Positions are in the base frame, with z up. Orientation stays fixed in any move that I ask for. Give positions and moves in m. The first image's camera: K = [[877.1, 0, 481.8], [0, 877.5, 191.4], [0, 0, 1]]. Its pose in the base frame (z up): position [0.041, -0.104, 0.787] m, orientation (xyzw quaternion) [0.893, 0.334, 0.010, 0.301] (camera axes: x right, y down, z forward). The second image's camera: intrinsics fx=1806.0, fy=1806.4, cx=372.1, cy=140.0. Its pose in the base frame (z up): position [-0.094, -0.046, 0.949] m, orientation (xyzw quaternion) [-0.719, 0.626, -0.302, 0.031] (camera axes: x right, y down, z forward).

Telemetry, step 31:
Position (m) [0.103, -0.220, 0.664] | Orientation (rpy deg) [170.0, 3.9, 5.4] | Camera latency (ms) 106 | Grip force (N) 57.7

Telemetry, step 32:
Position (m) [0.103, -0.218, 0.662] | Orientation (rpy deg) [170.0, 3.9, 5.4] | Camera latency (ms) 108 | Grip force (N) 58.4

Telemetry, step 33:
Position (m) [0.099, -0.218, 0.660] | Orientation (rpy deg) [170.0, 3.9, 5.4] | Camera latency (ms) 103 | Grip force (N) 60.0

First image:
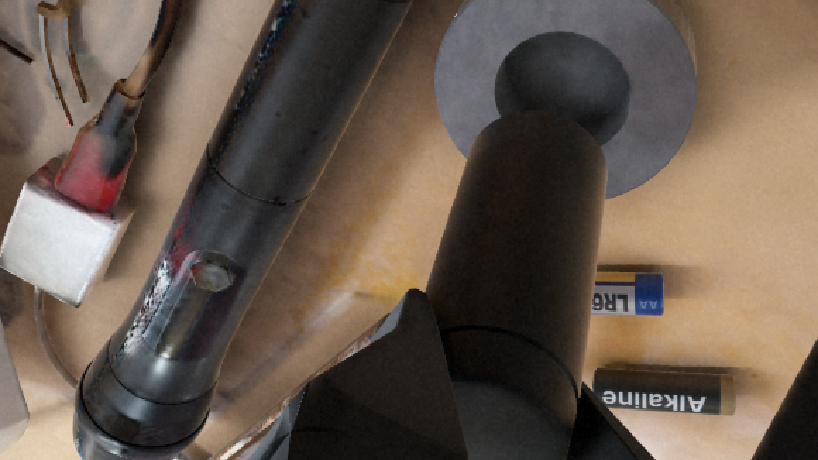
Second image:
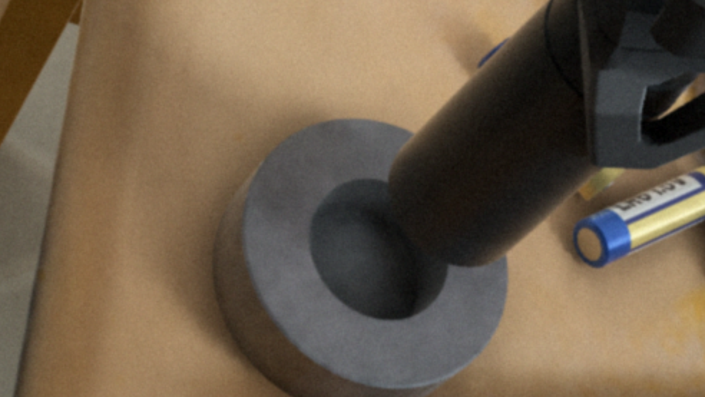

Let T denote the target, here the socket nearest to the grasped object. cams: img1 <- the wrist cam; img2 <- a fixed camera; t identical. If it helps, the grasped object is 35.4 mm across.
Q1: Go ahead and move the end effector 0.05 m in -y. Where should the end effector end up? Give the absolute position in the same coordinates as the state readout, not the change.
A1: [0.099, -0.268, 0.660]

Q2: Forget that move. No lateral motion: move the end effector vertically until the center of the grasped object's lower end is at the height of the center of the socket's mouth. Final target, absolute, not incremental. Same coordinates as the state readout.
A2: [0.099, -0.218, 0.629]
